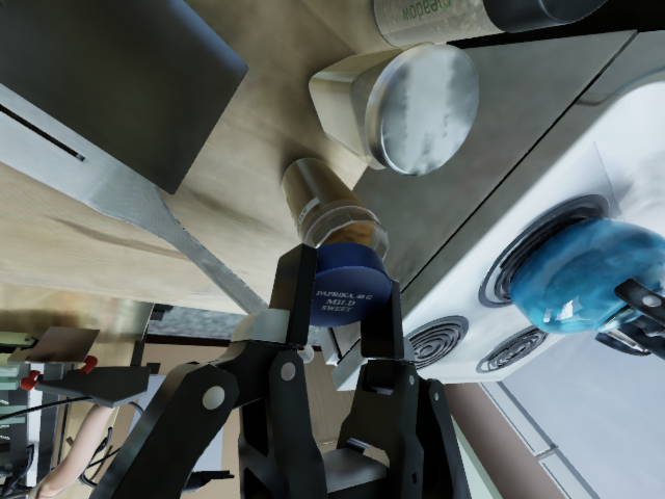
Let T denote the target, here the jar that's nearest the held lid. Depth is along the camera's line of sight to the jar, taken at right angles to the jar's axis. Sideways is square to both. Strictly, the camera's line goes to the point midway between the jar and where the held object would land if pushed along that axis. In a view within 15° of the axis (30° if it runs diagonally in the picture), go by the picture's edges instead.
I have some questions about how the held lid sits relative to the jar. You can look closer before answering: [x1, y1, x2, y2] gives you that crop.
[240, 190, 420, 370]
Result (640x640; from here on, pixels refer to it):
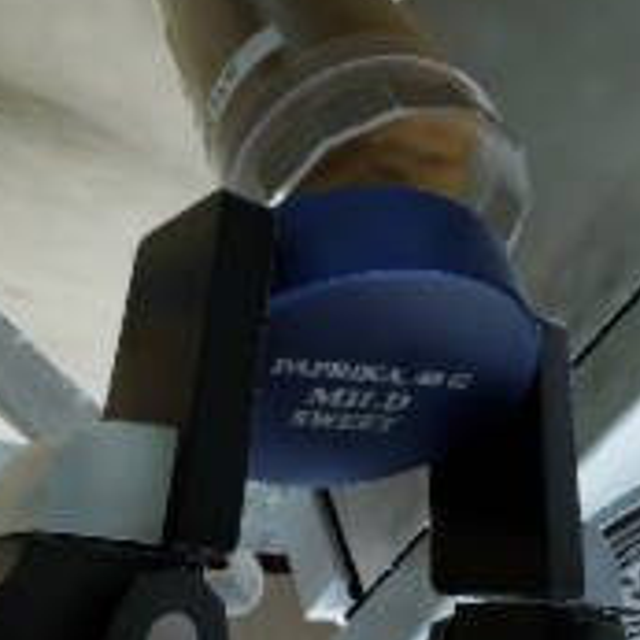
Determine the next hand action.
Swing the held lid's tail end 9° right and 3° closer to the camera, pivoting on its leading end. Move the held lid 12.4 mm right and 2.1 mm closer to the camera. Then push it straight on.
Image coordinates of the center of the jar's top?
(399, 233)
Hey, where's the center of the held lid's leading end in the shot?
(342, 314)
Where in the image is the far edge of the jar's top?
(439, 318)
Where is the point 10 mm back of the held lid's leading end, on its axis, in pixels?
(356, 373)
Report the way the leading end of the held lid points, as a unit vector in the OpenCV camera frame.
[-0.17, -0.68, 0.72]
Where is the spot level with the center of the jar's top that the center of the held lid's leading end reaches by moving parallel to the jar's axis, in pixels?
(328, 282)
